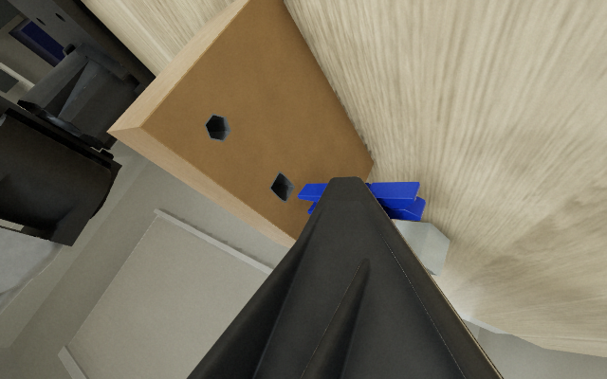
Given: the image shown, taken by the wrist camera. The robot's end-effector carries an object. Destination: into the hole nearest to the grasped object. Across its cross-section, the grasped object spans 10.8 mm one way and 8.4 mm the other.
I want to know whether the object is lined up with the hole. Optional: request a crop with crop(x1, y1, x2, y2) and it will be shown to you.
crop(240, 120, 440, 320)
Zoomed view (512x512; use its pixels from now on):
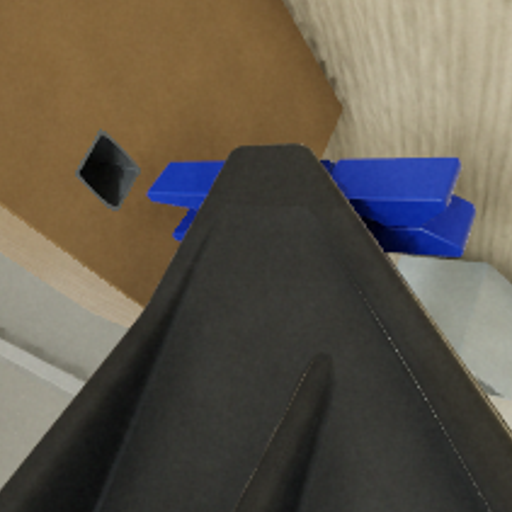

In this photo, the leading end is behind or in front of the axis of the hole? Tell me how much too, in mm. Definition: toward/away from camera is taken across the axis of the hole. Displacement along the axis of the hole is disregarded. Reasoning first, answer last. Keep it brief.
Leading end at (171,201), hole at (109,171)
Gap along the axis ≈ 17.8 mm
Pushed straight in, it lands at (100,186)
Its miss has a component of 6.0 px toward the viewer
Scale that way ≈ 4.07 px/mm
Offset = 6.0 / 4.07 = 1.5 mm
Answer: 1.5 mm in front

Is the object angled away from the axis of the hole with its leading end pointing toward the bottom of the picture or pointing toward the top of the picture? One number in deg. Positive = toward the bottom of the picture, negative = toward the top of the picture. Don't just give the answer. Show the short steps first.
Leading end at (171,201)
30 mm back along its center line: (343,204)
If it were straight, that would be at (339,236)
The difference has a component of 31.9 px toward the top of the picture
At about 7.6 px/mm, that's 31.9 / 7.6 = 4.2 mm
Its back end leans asin(4.2 / 30) = 8° that way, so its leading end points toward the bottom of the picture
Answer: 8

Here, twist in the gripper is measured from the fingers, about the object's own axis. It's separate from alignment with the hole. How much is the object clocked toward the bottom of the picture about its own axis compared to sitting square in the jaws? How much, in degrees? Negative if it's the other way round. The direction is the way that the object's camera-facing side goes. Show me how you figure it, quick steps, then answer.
Across its leading end, its midline runs from (156,176) to (185,225)
Square in the fingers, that would run from (152,184) to (189,218)
So it's rolled about 17° toward the top of the picture
Answer: -17

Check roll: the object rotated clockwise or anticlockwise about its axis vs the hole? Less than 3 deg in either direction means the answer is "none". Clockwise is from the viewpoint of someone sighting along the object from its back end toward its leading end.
Clockwise

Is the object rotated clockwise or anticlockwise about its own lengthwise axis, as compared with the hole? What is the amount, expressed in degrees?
17 deg clockwise
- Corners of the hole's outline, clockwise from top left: (102,132), (138,168), (115,209), (76,176)
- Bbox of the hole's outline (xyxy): [76, 132, 138, 209]
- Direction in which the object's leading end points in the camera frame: [-0.75, 0.01, 0.67]
